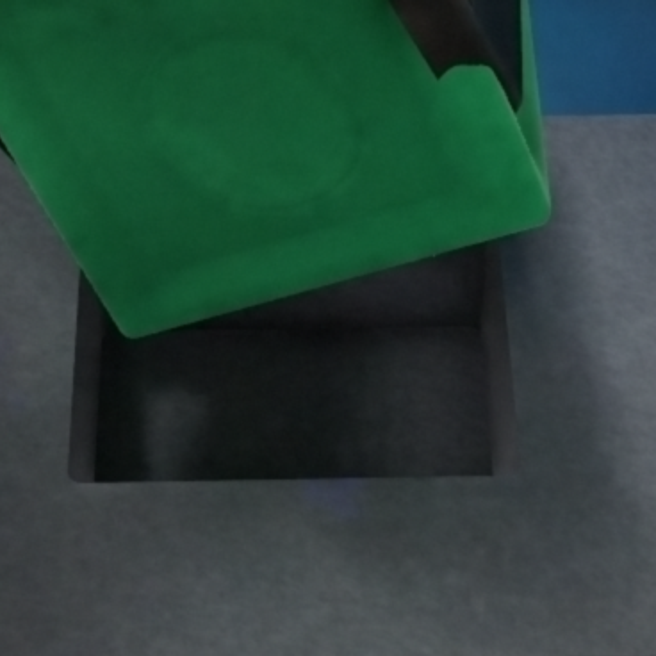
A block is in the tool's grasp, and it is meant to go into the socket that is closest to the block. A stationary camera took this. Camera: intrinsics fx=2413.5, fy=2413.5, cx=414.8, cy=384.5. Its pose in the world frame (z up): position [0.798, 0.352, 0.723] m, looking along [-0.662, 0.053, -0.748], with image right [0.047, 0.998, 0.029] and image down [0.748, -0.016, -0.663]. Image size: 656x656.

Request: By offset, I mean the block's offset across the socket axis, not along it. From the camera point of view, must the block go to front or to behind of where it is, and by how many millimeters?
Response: To front, 11.9 mm

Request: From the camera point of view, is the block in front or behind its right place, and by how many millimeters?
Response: Behind, 11.9 mm
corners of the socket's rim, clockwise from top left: (85, 170), (491, 166), (522, 475), (66, 483)

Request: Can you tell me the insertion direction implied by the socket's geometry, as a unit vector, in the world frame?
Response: [0.00, 0.00, -1.00]
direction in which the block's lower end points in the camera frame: [0.33, 0.64, 0.69]

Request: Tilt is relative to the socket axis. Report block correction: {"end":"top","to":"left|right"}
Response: {"end":"top","to":"right"}

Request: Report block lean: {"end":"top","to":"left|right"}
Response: {"end":"top","to":"left"}
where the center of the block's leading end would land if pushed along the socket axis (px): (332, 249)
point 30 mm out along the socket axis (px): (290, 143)

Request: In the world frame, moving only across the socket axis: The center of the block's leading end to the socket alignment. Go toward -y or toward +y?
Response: -y
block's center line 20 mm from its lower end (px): (274, 21)
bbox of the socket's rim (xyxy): [66, 166, 522, 483]

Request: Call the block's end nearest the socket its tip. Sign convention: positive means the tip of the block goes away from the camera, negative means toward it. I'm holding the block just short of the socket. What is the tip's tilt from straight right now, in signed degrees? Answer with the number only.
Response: -2

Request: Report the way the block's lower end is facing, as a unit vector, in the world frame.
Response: [0.04, 0.36, -0.93]

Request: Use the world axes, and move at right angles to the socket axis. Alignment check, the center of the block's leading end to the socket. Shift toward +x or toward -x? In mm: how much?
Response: +x, 11.8 mm
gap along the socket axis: 19.5 mm

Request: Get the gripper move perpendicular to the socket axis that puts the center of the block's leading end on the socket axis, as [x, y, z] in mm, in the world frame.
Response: [11.8, -5.5, 0.0]
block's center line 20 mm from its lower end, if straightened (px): (334, 17)
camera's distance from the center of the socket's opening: 31.2 cm
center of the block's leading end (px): (333, 140)
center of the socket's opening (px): (292, 314)
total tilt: 21°
